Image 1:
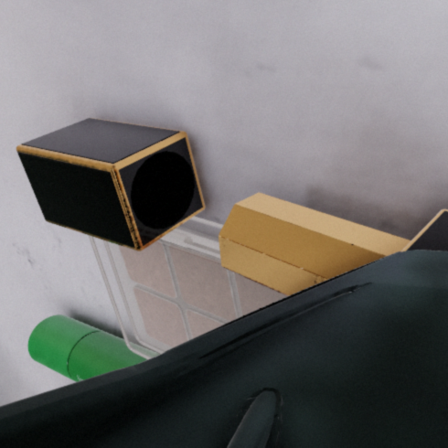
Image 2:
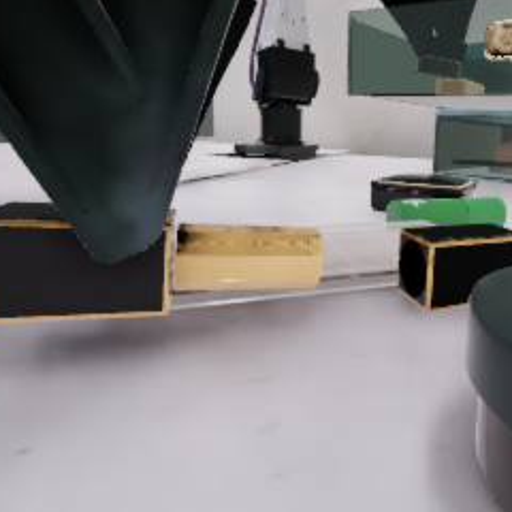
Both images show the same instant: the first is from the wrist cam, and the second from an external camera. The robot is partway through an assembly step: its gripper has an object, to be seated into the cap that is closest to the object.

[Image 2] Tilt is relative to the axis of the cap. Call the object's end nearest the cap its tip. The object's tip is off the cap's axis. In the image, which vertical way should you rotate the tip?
Up

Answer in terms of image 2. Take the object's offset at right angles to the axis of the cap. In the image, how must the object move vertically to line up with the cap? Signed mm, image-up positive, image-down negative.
-6.1 mm

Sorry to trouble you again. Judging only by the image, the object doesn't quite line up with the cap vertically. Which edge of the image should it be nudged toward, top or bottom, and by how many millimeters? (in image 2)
Bottom, 6.1 mm
